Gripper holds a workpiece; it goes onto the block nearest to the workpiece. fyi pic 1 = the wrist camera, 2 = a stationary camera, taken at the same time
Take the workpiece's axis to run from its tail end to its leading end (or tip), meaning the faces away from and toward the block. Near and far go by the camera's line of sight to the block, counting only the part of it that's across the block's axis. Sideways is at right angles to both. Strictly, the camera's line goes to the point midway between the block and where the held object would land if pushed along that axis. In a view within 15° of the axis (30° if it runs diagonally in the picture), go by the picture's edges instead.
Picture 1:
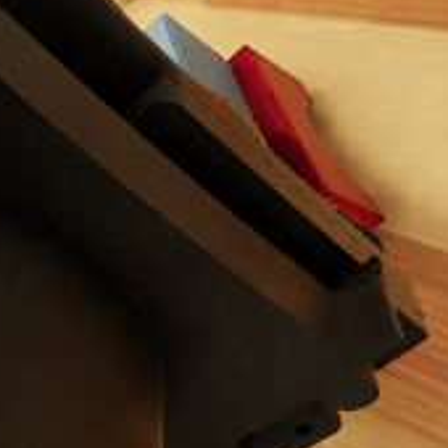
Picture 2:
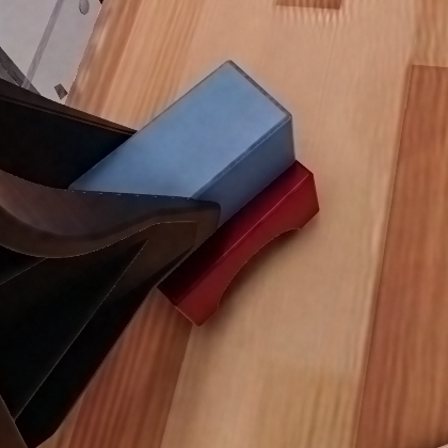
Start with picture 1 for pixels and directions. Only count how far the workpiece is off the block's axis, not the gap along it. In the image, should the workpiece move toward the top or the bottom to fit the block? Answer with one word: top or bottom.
top

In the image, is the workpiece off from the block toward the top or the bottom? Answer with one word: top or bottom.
bottom

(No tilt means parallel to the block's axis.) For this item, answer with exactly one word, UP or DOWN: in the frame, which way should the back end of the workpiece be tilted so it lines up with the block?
DOWN

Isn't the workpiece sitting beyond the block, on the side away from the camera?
Yes

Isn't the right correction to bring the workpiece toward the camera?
Yes

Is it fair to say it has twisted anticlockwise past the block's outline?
No
